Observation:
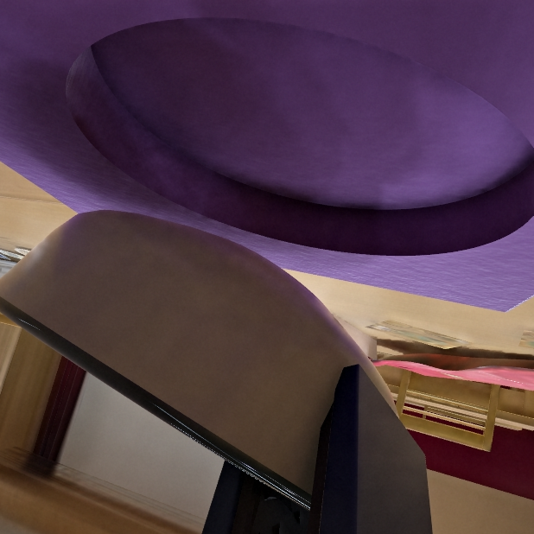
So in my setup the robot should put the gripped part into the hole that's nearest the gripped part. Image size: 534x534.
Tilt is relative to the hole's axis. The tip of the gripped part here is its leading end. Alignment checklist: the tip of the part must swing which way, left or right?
left

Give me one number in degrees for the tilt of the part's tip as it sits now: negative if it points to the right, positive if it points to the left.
-17°

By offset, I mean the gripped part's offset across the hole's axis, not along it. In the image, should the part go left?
No

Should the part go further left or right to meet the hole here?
right

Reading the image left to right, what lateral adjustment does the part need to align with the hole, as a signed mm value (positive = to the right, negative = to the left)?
+2.3 mm

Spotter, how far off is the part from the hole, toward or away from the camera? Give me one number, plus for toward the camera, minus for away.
-26.9 mm

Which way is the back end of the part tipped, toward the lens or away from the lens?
Toward the lens

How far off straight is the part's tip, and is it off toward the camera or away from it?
7°, away from the camera

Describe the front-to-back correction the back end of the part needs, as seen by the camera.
Leaning away from the camera
